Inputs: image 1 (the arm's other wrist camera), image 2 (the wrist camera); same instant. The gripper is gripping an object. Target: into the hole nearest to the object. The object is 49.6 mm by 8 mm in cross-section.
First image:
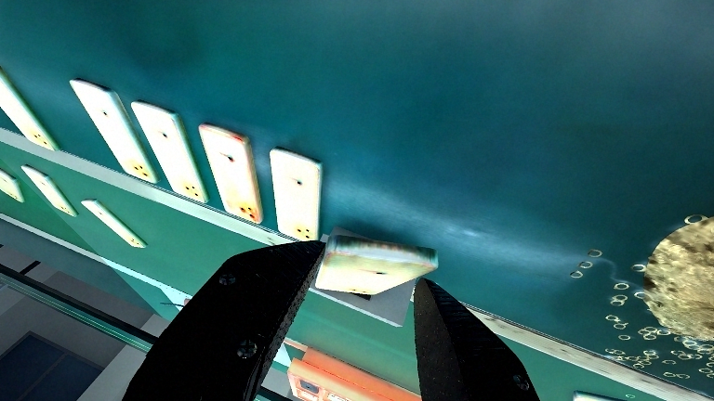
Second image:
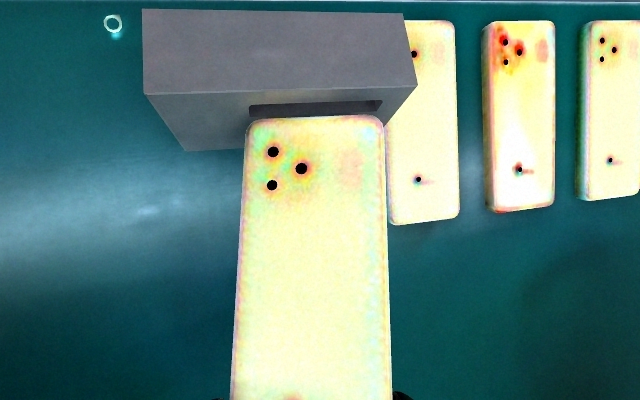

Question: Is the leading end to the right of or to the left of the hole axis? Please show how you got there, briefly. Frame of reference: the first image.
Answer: Leading end at (345, 286), hole at (344, 284)
Gap along the axis ≈ 5.5 mm
Pushed straight in, it lands at (345, 287)
Its miss has a component of 1.7 px right
Scale that way ≈ 1.19 px/mm
Offset = 1.7 / 1.19 = 1.4 mm
Answer: right

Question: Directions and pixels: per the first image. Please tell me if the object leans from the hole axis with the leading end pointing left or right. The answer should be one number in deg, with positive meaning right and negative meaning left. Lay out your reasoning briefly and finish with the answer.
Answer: Leading end at (345, 286)
50 mm back along its center line: (356, 277)
If it were straight, that would be at (345, 275)
The difference has a component of 10.8 px right
At about 1.53 px/mm, that's 10.8 / 1.53 = 7.1 mm
Its back end leans asin(7.1 / 50) = 8° that way, so its leading end points left
Answer: -8

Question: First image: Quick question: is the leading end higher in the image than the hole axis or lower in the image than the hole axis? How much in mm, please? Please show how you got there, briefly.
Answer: Leading end at (345, 286), hole at (344, 284)
Gap along the axis ≈ 5.5 mm
Pushed straight in, it lands at (345, 287)
Its miss has a component of 3.2 px toward the bottom of the picture
Scale that way ≈ 1.24 px/mm
Offset = 3.2 / 1.24 = 2.6 mm
Answer: lower, 2.6 mm

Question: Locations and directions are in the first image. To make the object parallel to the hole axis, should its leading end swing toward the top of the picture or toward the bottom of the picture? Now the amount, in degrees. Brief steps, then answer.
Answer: Leading end at (345, 286)
50 mm back along its center line: (356, 277)
If it were straight, that would be at (345, 275)
The difference has a component of 1.6 px toward the bottom of the picture
At about 1.56 px/mm, that's 1.6 / 1.56 = 1.0 mm
Its back end leans asin(1.0 / 50) = 1° that way, so its leading end points toward the top of the picture
Answer: down, 1°

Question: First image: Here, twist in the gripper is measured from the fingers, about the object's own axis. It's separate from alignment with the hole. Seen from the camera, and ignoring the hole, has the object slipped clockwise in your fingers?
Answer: No

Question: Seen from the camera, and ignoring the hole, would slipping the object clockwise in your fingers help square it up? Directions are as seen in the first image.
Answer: Yes

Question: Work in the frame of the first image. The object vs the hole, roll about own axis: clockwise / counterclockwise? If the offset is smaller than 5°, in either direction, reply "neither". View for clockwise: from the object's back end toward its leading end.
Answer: counterclockwise

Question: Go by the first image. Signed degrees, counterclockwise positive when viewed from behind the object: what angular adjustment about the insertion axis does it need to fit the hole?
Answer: -16
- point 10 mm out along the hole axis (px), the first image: (344, 282)
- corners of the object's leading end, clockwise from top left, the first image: (318, 278), (373, 285), (372, 295), (317, 288)
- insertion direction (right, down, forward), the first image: [-0.04, 0.43, 0.90]
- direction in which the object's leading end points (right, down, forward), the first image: [-0.18, 0.41, 0.90]
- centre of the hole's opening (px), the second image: (317, 108)
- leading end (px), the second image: (314, 119)
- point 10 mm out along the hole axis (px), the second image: (320, 133)
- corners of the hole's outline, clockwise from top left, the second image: (248, 104), (384, 99), (376, 111), (249, 117)
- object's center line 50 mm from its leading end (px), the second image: (312, 259)
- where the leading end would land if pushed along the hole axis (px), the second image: (312, 106)
